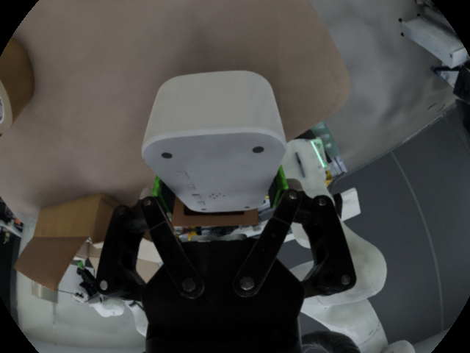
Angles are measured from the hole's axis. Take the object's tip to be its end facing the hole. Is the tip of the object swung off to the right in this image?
Yes.
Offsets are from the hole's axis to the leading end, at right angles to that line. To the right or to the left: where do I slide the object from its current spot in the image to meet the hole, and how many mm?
To the left, 7.4 mm
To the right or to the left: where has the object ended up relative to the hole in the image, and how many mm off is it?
To the right, 7.4 mm
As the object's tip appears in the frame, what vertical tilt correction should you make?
Tip tilted up
